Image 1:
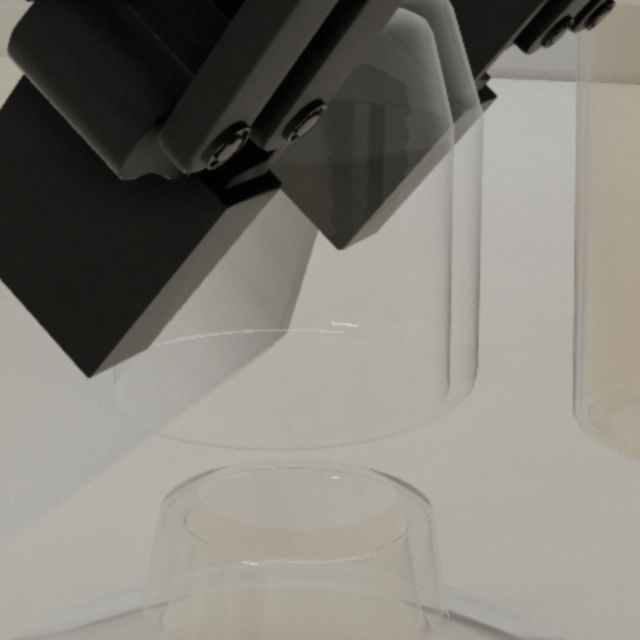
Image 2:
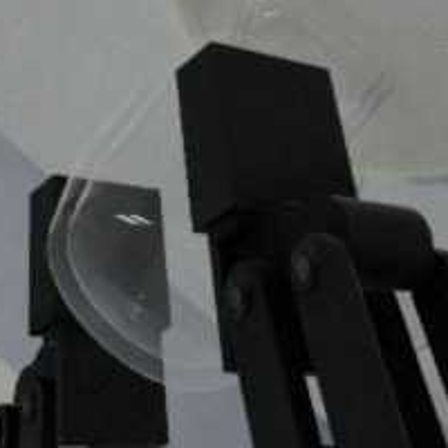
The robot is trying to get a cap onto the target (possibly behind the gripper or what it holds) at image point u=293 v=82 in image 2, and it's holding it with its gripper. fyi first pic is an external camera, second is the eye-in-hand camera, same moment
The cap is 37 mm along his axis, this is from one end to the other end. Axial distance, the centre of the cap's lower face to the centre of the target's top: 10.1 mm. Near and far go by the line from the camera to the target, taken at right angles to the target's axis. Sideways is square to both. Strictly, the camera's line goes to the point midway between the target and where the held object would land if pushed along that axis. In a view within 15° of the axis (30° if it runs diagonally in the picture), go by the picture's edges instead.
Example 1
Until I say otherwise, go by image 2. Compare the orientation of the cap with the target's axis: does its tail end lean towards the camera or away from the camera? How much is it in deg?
Away, 1°
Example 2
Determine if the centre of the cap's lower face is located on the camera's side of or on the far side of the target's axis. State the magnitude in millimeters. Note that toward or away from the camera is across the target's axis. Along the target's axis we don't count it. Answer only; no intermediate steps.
Far side, 2.1 mm
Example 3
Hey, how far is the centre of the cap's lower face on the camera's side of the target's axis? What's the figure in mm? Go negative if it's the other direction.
-2.1
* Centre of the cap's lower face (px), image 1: (282, 390)
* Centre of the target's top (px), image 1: (296, 491)
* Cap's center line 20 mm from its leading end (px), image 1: (278, 166)
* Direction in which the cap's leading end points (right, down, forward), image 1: [0.02, 0.96, 0.27]
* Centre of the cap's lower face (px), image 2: (258, 126)
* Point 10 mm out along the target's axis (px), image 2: (269, 120)
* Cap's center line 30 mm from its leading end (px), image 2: (159, 270)
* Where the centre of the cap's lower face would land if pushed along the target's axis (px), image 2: (283, 88)
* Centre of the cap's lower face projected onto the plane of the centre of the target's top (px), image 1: (281, 498)
